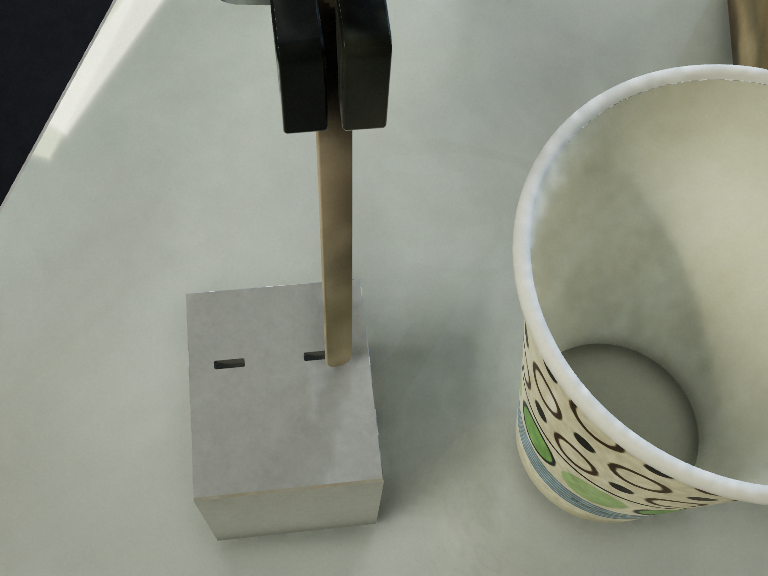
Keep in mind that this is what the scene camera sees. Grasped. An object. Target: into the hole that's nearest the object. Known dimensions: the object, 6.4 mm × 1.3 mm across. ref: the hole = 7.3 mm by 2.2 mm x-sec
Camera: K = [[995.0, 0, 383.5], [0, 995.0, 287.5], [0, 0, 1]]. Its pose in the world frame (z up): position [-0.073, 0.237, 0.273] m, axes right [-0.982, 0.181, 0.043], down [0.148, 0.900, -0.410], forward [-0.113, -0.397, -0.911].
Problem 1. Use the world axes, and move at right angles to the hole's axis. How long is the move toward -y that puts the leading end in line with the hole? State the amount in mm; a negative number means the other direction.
3.1

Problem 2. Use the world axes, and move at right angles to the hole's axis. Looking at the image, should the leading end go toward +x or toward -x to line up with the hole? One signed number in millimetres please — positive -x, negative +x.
-4.3

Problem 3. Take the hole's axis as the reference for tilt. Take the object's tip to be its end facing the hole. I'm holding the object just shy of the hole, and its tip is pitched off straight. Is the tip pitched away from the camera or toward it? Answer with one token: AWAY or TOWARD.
TOWARD

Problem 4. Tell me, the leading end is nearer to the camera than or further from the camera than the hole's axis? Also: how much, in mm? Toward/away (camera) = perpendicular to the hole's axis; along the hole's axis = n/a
nearer, 2.5 mm

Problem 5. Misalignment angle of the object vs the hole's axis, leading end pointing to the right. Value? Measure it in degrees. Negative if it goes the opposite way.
0

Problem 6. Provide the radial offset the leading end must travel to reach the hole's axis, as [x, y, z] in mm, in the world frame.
[4.3, -3.1, 0.0]

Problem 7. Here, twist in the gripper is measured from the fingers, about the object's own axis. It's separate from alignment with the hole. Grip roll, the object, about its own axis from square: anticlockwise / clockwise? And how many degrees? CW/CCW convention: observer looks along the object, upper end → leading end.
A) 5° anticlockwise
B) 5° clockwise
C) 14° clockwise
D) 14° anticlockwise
D

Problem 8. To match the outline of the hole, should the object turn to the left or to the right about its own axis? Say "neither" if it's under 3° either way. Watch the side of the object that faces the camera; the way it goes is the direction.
left

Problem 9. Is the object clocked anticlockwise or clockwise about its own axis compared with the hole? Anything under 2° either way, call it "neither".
anticlockwise

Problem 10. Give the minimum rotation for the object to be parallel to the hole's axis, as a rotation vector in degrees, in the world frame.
[-11, 1, 0]

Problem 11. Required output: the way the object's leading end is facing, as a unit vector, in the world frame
[0.02, 0.19, -0.98]
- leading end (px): (338, 364)
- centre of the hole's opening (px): (318, 355)
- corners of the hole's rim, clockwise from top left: (303, 352), (333, 349), (334, 358), (304, 361)
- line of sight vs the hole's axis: 20°
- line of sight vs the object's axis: 31°

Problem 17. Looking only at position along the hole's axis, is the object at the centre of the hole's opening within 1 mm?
yes
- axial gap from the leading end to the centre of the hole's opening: 0.6 mm
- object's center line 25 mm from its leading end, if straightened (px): (339, 324)
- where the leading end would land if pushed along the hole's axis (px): (338, 364)
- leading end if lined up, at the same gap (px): (318, 354)
